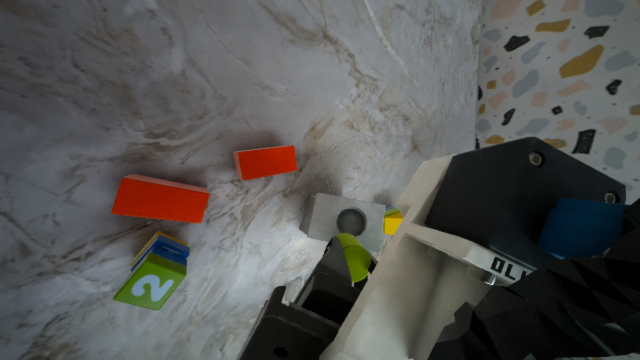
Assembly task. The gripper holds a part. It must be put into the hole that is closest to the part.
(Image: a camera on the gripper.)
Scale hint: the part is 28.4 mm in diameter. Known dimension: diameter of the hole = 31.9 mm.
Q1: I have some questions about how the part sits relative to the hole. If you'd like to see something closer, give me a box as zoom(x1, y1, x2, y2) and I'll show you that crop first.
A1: zoom(270, 170, 420, 320)
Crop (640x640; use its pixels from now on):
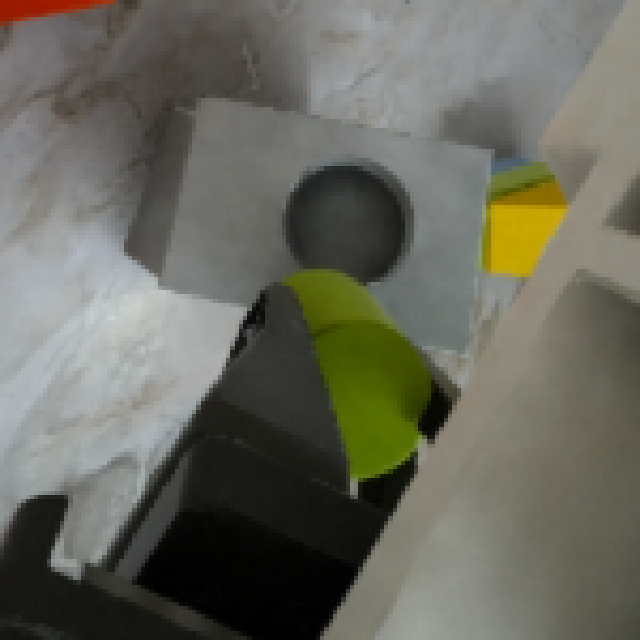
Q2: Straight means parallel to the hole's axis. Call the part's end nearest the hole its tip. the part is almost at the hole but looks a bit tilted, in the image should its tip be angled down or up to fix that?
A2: its tip should be angled down.
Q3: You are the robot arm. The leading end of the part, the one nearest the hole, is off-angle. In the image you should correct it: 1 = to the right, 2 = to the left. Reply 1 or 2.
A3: 1
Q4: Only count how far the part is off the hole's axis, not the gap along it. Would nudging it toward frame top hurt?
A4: No
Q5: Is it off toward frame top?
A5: No
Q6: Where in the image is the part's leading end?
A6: (318,332)
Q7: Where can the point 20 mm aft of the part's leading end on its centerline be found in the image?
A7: (336,365)
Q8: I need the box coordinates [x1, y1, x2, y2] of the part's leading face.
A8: [254, 267, 381, 396]
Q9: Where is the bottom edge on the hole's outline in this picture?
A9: (351,288)
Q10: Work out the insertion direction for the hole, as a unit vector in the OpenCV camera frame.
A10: [0.07, 0.29, 0.95]
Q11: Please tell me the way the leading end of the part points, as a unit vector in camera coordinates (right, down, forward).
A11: [-0.05, 0.02, 1.00]
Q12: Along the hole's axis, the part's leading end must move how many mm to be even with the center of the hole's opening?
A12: Unclear from nearly end-on: about 8 to 30 mm. A side view would help.
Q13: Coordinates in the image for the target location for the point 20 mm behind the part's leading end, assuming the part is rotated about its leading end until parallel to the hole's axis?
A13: (323,336)
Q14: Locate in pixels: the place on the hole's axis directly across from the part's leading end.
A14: (352,215)
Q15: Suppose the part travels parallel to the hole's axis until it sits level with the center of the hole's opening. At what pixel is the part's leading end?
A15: (316,330)
